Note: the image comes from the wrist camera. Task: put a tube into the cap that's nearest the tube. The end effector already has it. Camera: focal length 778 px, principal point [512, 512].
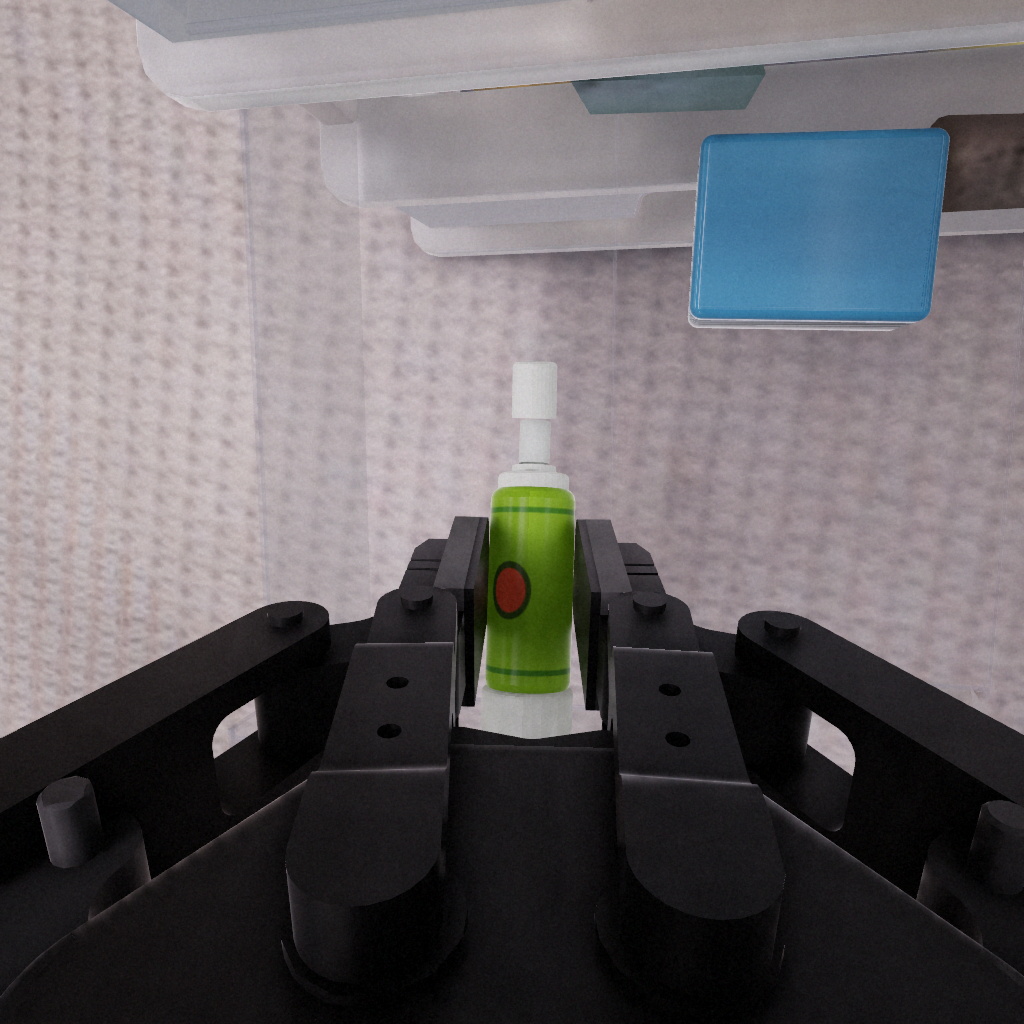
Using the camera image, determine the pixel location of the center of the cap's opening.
[534, 417]

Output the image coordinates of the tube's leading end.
[535, 422]

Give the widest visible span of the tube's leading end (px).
31

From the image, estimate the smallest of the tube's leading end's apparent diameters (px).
5

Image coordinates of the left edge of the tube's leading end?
[520, 421]

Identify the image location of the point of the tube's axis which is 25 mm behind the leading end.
[532, 541]

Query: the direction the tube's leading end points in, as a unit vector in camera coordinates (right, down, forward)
[0.03, -1.00, 0.06]

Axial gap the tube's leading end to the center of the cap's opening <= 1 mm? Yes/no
yes

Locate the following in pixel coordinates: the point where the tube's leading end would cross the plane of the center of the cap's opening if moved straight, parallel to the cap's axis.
[535, 417]

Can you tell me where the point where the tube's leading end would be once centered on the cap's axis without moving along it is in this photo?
[534, 422]

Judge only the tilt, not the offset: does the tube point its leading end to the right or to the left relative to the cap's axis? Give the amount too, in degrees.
1 degree right

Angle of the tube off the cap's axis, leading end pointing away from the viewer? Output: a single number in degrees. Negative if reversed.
11

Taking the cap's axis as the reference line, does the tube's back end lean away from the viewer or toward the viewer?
toward
